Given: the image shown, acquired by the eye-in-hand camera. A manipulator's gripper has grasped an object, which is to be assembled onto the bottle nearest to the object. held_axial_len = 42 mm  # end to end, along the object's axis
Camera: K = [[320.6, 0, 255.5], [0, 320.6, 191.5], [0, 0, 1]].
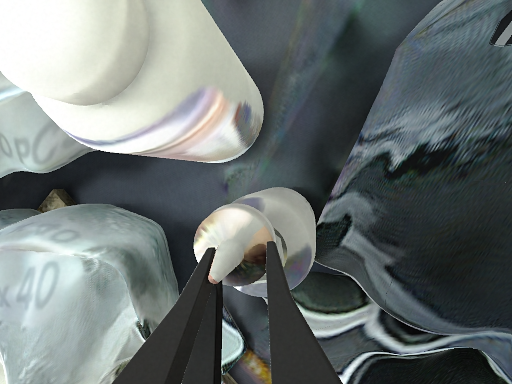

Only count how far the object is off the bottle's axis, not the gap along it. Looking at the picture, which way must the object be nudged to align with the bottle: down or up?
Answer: Down

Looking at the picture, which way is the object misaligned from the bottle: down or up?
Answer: Up

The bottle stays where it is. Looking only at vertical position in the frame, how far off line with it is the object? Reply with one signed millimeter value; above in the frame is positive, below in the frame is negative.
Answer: +13 mm

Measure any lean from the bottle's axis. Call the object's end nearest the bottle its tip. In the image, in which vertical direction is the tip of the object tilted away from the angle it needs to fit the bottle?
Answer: Up

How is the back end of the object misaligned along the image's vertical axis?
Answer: Tilted down

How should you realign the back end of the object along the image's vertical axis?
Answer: Tilt it up

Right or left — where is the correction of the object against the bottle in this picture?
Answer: Right

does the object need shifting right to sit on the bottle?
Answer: yes
